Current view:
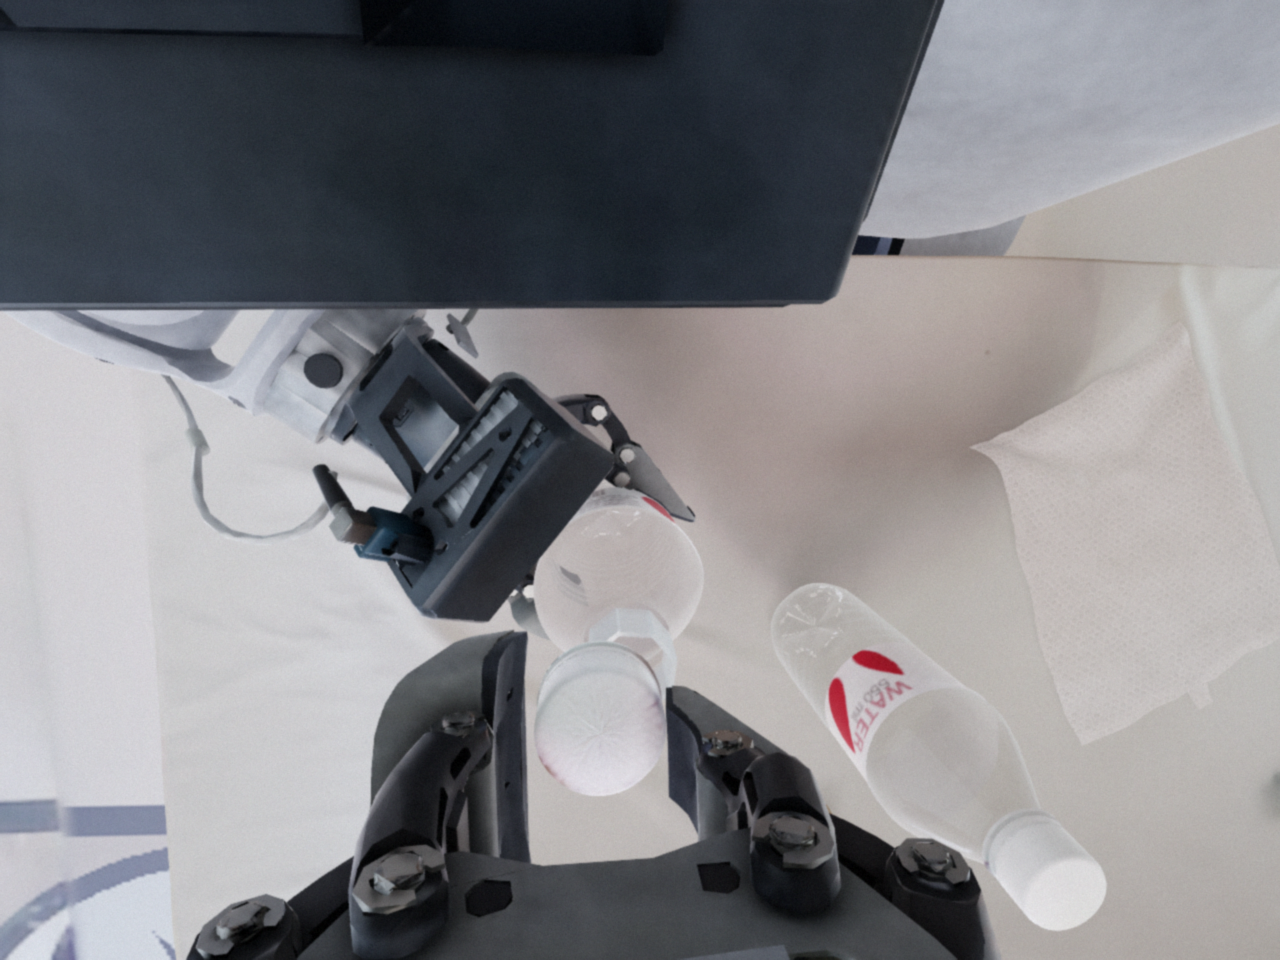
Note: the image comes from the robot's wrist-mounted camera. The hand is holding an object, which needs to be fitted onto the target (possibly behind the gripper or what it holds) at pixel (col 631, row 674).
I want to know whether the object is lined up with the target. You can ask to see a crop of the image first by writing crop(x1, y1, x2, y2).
crop(460, 620, 700, 860)
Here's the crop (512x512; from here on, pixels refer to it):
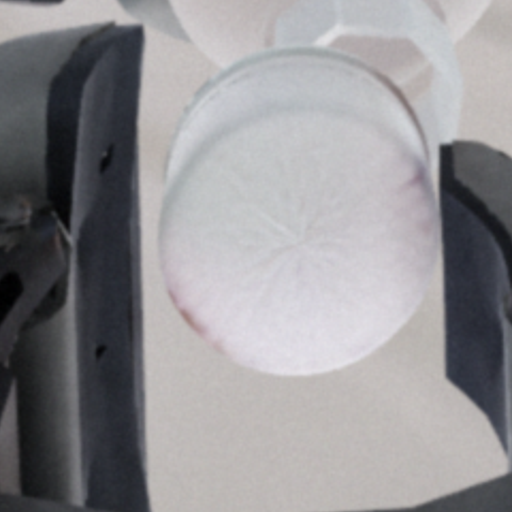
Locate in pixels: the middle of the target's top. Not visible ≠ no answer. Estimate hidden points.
[366, 115]
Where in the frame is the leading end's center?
[298, 173]
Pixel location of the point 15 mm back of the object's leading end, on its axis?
[299, 229]
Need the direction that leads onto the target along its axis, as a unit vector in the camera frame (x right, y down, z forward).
[-0.08, -0.18, 0.98]
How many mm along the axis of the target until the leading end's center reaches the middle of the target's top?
10.1 mm
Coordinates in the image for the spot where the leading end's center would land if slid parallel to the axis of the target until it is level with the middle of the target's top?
[297, 131]
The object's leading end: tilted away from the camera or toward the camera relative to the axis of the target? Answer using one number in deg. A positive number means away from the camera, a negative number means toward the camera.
8
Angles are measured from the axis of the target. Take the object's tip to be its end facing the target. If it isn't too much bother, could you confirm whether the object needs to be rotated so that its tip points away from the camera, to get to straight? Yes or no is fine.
No
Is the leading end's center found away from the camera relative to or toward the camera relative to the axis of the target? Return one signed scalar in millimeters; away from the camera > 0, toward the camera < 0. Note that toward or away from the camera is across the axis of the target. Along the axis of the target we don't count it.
1.3
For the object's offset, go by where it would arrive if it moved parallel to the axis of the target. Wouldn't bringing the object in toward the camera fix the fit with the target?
Yes
